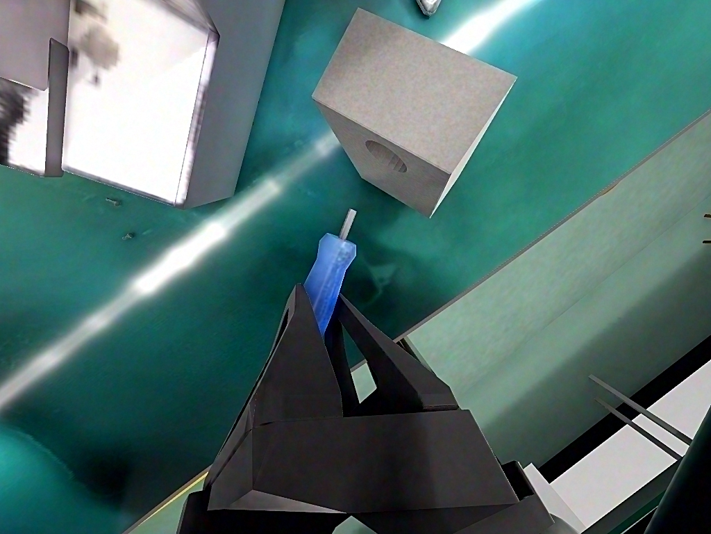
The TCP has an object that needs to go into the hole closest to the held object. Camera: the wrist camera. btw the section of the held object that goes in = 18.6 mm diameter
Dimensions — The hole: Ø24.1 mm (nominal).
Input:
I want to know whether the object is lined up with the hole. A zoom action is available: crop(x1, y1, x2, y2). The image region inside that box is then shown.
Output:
crop(200, 80, 470, 350)
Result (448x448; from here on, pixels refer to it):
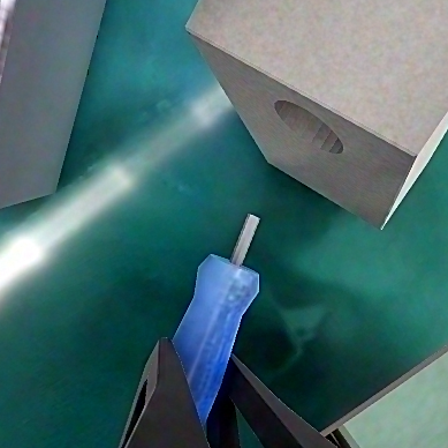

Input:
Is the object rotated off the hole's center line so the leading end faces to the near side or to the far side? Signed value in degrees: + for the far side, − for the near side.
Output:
1

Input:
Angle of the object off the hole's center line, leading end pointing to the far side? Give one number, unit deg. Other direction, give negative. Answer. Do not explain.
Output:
1

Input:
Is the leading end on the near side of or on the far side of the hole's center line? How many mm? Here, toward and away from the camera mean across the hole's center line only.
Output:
Far side, 0.6 mm

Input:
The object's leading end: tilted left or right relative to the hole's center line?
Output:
Left

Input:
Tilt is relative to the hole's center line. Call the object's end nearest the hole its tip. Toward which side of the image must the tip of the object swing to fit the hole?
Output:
Right
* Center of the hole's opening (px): [308, 128]
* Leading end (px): [254, 216]
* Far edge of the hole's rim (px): [302, 138]
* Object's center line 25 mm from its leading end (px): [224, 290]
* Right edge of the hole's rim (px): [342, 152]
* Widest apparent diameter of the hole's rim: 83 px
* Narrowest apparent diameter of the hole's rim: 26 px
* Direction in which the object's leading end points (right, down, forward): [0.38, -0.91, -0.18]
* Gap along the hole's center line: 29.6 mm
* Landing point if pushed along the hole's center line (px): [307, 128]
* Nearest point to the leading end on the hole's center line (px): [254, 216]
